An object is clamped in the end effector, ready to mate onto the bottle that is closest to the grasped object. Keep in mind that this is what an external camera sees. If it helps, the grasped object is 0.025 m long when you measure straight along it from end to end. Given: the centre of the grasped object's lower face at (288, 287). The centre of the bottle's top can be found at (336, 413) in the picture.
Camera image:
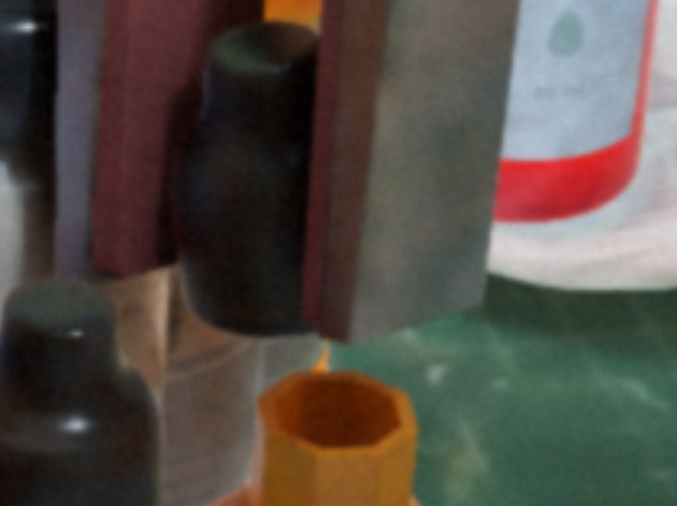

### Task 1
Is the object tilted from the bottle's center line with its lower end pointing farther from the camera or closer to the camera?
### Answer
Closer
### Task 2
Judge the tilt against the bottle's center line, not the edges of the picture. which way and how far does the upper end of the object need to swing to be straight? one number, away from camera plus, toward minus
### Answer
-3°
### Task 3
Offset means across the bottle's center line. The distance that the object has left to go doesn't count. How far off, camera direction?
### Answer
3.0 mm too far from the camera.
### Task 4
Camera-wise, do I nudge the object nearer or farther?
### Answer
nearer
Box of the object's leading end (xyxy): [183, 236, 395, 340]
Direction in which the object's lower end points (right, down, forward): [0.11, 0.87, 0.48]
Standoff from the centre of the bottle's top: 11.2 mm
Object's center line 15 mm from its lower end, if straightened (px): (300, 144)
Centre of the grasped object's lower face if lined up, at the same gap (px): (345, 309)
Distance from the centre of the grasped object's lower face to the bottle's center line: 6.1 mm
